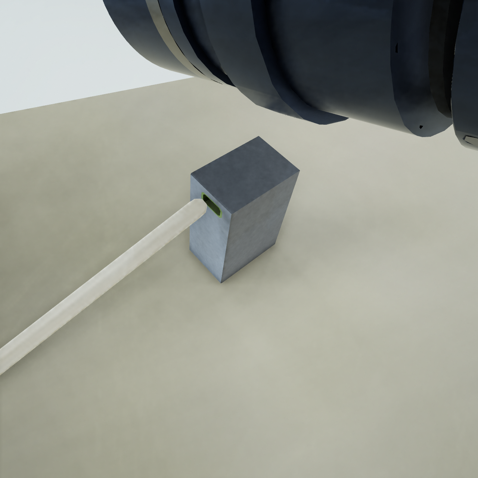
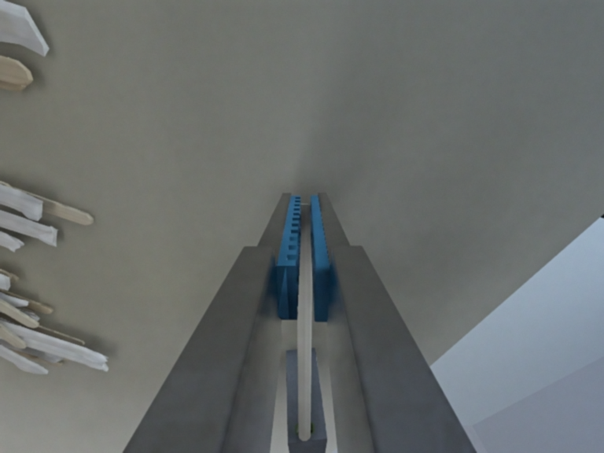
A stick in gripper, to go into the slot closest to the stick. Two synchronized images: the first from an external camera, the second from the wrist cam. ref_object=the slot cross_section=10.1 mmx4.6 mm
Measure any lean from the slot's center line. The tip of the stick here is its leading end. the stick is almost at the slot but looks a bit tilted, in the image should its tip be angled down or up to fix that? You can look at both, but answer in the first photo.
its tip should be angled down.

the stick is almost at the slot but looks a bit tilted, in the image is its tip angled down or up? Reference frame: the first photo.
its tip is angled up.

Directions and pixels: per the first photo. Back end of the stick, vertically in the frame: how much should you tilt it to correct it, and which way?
7°, up

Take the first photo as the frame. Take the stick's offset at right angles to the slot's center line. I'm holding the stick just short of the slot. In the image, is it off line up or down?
up

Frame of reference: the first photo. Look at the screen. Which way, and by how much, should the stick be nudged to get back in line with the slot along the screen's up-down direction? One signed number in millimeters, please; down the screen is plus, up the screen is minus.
+2 mm

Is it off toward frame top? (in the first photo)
Yes

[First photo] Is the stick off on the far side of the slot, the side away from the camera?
No

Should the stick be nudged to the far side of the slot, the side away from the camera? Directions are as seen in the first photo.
Yes

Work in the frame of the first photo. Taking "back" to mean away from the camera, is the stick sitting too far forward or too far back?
too far forward

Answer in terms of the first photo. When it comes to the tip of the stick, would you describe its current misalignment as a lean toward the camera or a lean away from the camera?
Toward

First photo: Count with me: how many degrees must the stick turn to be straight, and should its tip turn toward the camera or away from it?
16 degrees, away from the camera.
